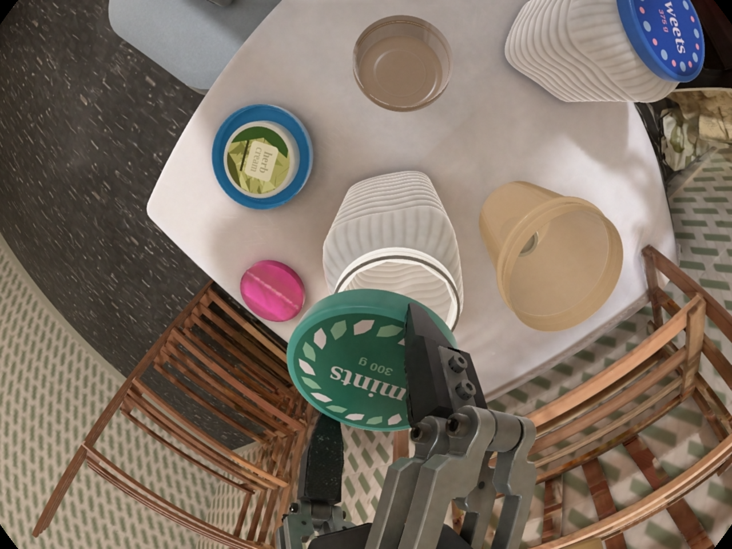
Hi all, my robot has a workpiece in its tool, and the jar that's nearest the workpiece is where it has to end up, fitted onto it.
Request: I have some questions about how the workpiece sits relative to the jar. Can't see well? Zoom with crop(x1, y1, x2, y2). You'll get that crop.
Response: crop(260, 140, 570, 450)
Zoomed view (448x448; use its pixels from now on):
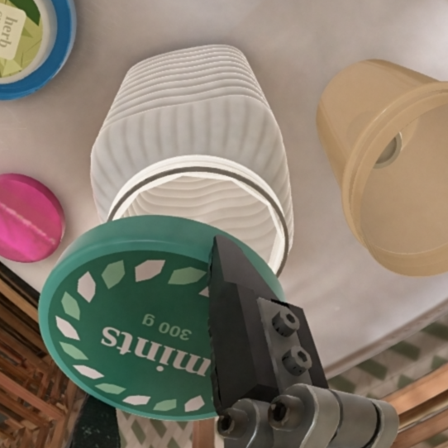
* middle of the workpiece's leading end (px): [164, 322]
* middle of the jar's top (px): [196, 252]
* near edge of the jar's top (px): [200, 166]
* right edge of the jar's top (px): [288, 254]
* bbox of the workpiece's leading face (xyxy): [48, 215, 288, 399]
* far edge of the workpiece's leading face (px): [162, 397]
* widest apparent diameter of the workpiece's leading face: 242 px
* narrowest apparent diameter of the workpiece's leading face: 180 px
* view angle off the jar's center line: 37°
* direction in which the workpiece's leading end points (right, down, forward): [0.18, -0.43, 0.89]
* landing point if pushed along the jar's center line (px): [171, 242]
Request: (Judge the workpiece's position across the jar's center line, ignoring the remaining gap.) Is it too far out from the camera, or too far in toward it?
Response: Too far in toward the camera, 5.2 mm.
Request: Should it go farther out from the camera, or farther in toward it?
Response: Farther out from the camera, 5.2 mm.
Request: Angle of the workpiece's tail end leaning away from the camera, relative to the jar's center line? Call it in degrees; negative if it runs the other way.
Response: -4
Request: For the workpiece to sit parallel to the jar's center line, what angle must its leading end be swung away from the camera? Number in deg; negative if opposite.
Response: -4
